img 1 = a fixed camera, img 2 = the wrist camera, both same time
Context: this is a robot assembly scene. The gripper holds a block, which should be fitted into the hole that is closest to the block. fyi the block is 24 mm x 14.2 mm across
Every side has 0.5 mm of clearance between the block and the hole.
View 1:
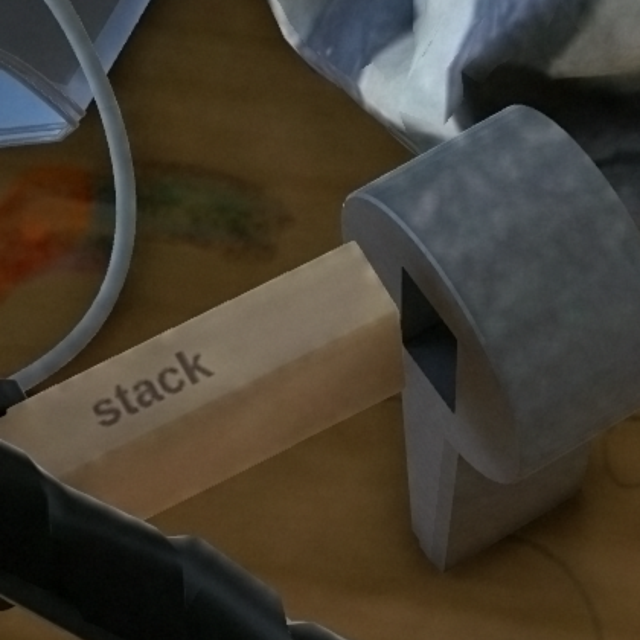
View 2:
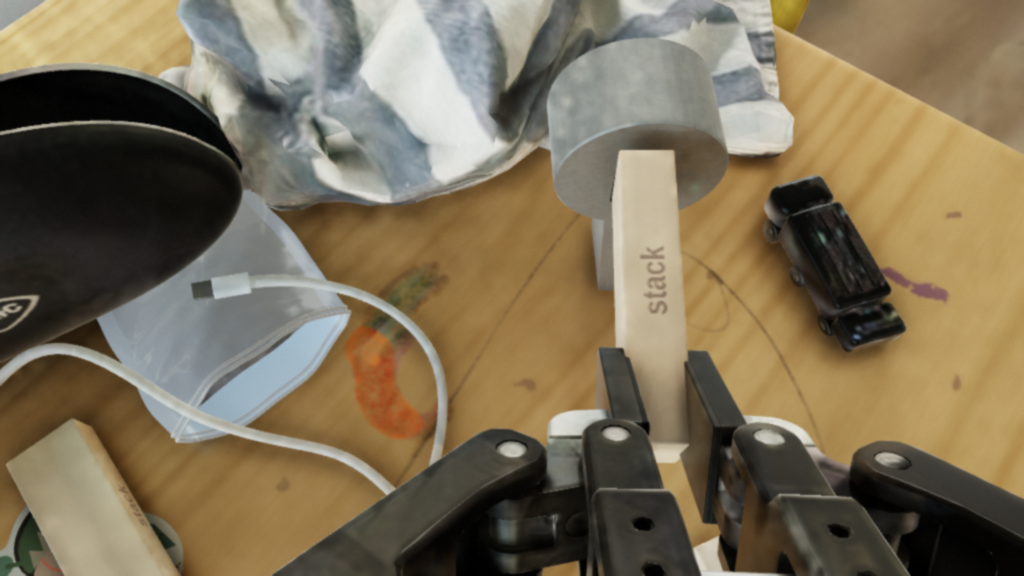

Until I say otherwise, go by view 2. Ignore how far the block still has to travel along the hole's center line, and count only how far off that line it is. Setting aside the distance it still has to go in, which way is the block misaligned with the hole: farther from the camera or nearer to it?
Nearer
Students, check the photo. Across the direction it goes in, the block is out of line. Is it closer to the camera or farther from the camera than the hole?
Closer
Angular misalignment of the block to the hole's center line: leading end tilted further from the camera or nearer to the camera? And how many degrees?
nearer, 1 deg
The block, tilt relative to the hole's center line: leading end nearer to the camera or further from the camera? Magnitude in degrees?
nearer, 1 deg
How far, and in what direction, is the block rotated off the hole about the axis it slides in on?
2 degrees counterclockwise
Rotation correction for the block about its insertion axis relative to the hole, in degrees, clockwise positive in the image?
+2
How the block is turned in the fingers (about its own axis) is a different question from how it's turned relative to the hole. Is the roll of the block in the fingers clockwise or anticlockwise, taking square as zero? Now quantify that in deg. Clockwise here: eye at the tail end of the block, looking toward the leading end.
anticlockwise, 2 deg
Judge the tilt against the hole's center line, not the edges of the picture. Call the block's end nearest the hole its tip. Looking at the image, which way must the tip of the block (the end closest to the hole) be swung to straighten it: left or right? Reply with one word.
left
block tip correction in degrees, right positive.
-5
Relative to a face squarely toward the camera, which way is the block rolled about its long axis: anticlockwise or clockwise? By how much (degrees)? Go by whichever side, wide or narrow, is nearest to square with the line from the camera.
clockwise, 8 deg
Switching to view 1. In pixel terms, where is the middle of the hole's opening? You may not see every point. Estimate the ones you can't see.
(428, 341)
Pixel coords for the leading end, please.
(382, 314)
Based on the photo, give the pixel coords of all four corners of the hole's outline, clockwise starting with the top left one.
(401, 264), (457, 339), (454, 415), (401, 343)
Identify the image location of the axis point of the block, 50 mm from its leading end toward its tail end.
(76, 465)
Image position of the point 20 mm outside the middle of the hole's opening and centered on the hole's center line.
(316, 405)
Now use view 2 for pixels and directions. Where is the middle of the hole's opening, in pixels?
(639, 177)
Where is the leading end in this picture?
(641, 174)
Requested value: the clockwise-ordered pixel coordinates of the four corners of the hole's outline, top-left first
(619, 153), (673, 150), (658, 199), (609, 202)
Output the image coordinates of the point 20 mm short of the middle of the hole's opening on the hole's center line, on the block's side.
(648, 237)
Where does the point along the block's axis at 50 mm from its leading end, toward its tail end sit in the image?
(649, 348)
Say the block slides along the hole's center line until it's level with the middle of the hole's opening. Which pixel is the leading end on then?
(638, 153)
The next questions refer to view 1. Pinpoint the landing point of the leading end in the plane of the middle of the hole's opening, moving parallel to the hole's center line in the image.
(421, 292)
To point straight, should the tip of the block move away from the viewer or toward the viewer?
away
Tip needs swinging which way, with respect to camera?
Away from the camera.
